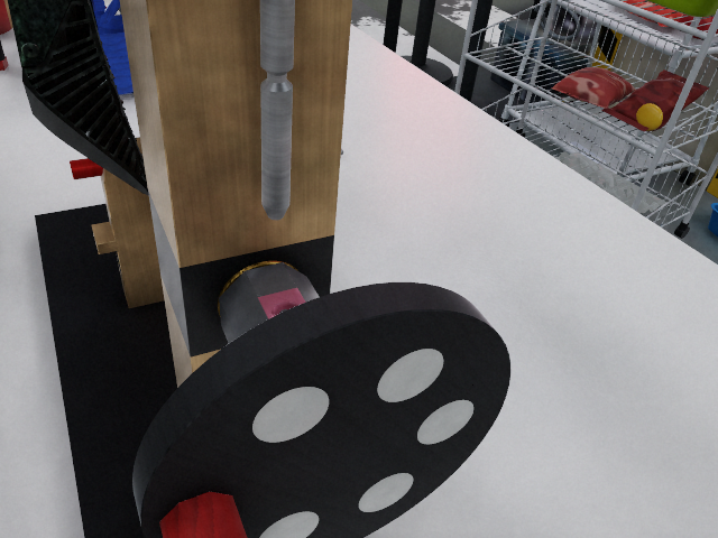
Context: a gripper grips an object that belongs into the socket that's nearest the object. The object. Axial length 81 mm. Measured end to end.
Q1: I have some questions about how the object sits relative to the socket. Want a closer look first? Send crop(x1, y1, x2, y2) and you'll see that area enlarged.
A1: crop(120, 80, 410, 370)
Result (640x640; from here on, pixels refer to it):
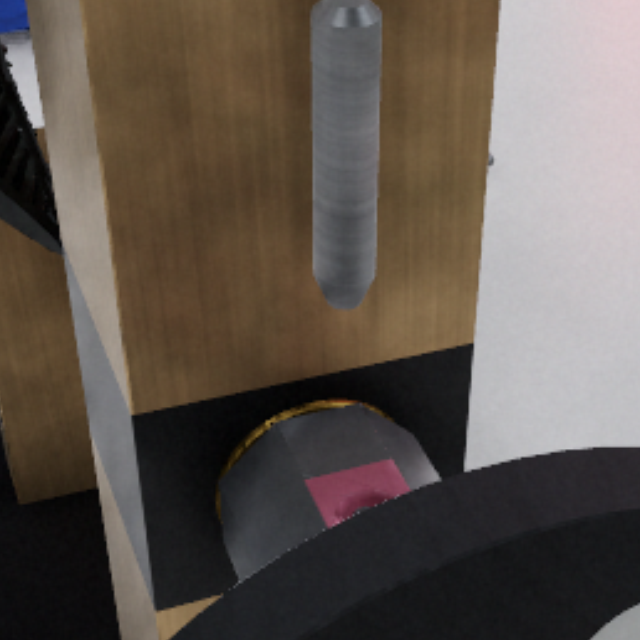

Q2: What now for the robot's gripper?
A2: Shift the object 3 mm right and 2 mm away from the camera. Then guide it straight in.
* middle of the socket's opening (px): (373, 513)
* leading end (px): (344, 302)
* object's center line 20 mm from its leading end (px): (345, 122)
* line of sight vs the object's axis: 54°
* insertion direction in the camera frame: [-0.09, 0.77, 0.64]
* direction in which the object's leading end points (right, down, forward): [-0.09, 0.76, 0.64]
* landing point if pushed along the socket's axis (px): (343, 525)
